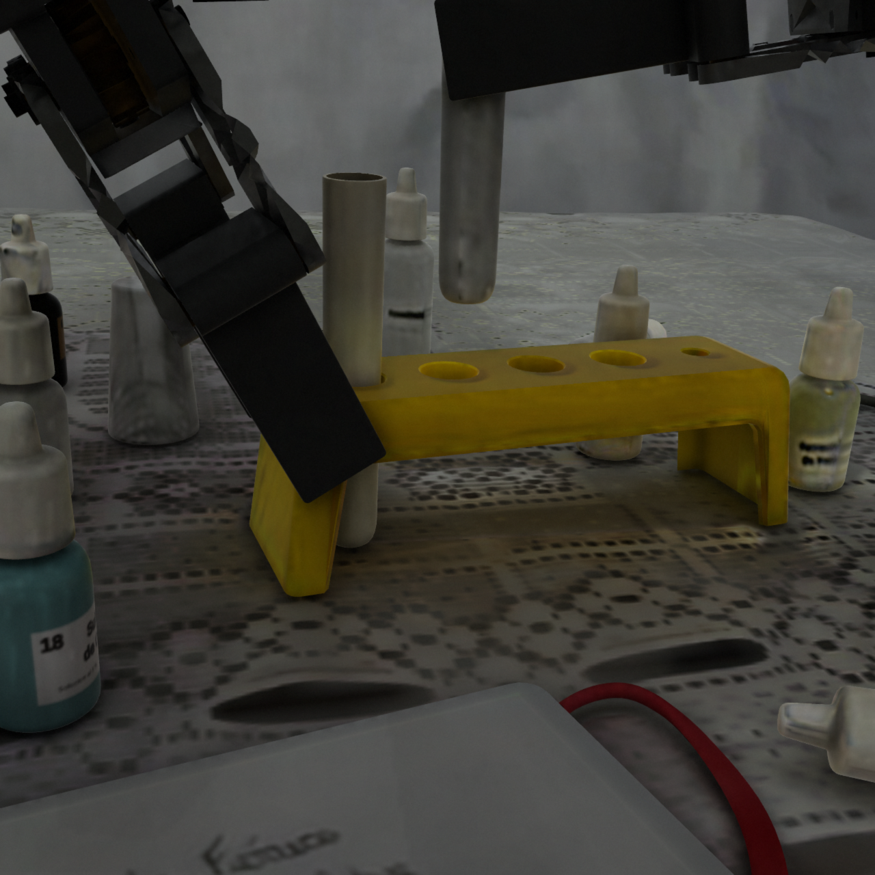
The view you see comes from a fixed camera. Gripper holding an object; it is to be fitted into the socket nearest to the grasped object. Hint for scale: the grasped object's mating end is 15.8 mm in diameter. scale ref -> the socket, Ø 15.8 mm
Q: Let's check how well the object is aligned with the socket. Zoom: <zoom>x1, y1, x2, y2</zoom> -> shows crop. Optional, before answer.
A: <zoom>290, 10, 730, 450</zoom>
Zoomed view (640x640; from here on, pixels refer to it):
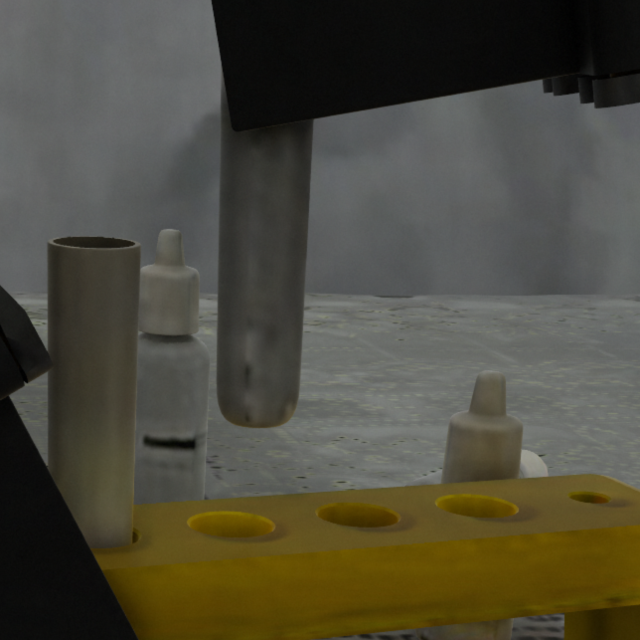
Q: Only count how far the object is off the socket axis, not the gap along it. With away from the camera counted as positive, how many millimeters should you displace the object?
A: -6.2 mm
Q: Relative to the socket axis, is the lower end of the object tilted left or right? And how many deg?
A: Right, 1°
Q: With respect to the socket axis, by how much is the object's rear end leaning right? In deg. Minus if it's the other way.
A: -1
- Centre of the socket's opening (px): (231, 524)
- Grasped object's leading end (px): (256, 422)
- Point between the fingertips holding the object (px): (248, 56)
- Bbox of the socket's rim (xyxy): [190, 511, 273, 536]
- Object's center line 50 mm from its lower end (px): (265, 148)
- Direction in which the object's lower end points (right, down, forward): [-0.02, 0.94, 0.35]
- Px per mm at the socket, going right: 5.2
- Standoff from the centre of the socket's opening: 18.4 mm
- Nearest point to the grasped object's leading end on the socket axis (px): (236, 429)
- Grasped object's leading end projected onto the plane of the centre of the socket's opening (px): (251, 515)
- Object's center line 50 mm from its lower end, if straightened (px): (272, 149)
